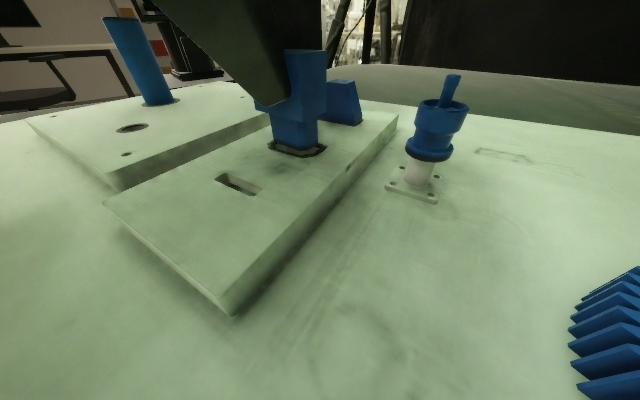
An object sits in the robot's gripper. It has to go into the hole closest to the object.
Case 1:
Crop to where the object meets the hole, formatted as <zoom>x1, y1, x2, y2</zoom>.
<zoom>190, 30, 390, 230</zoom>
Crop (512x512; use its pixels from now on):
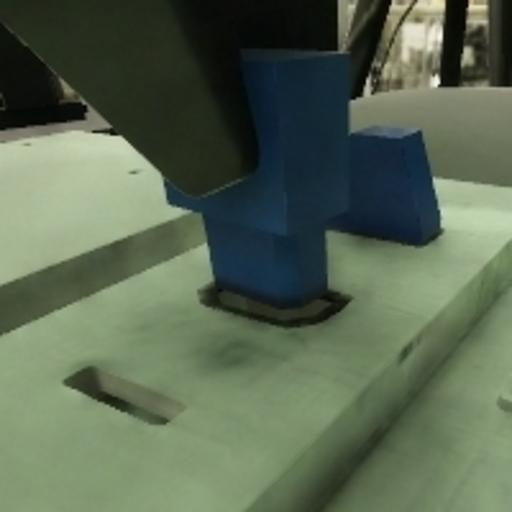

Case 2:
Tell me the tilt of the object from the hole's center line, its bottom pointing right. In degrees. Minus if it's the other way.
0

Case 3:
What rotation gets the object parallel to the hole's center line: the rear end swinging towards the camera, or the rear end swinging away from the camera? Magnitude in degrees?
0°

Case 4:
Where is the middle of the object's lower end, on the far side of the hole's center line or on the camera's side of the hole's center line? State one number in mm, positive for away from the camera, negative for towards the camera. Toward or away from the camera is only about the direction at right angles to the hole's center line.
-5
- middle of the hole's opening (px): [269, 298]
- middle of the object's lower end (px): [265, 287]
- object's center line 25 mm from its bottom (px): [241, 72]
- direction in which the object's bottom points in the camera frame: [0.02, 0.76, 0.65]
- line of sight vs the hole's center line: 65°
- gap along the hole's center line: 4 mm
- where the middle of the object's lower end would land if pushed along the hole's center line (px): [267, 312]
